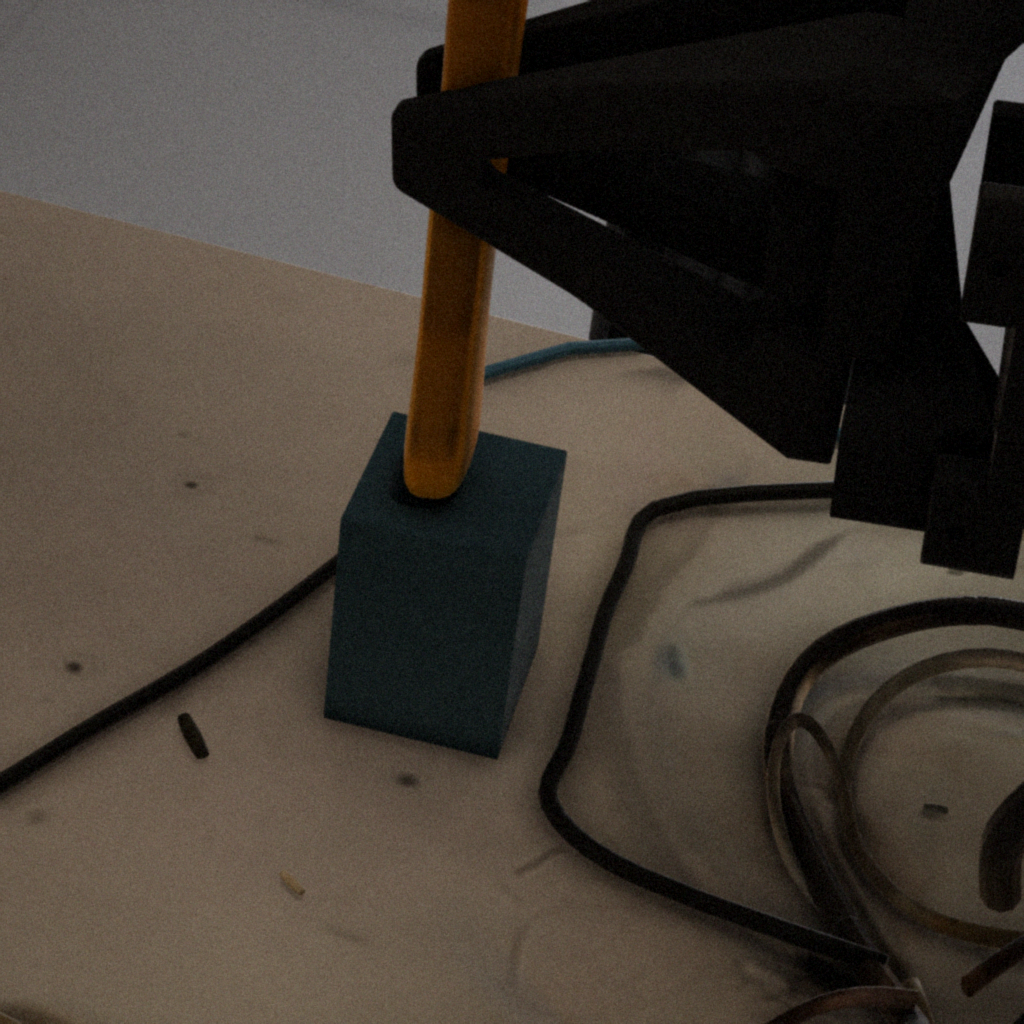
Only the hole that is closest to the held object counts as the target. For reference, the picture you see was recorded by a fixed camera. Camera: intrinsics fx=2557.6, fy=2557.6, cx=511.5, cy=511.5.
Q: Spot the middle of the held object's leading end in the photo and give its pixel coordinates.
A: (436, 479)

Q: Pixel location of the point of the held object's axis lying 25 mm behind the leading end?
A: (448, 368)

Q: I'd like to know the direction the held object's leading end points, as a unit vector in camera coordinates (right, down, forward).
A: [-0.10, 0.73, 0.67]

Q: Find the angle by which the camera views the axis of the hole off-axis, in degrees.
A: 53

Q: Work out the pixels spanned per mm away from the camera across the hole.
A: 3.4

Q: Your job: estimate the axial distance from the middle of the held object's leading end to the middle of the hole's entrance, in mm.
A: 1.3

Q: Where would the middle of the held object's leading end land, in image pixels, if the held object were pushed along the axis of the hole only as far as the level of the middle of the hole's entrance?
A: (435, 485)

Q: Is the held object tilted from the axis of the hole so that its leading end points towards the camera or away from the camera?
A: away

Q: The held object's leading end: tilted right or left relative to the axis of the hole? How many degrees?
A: 0°

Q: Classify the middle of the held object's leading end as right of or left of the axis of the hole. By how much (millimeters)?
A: 1.3 mm right

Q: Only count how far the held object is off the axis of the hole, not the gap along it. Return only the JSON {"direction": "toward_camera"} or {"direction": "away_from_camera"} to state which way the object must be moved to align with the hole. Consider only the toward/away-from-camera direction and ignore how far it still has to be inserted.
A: {"direction": "away_from_camera"}

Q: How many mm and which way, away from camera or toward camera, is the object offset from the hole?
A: 2.9 mm toward the camera.
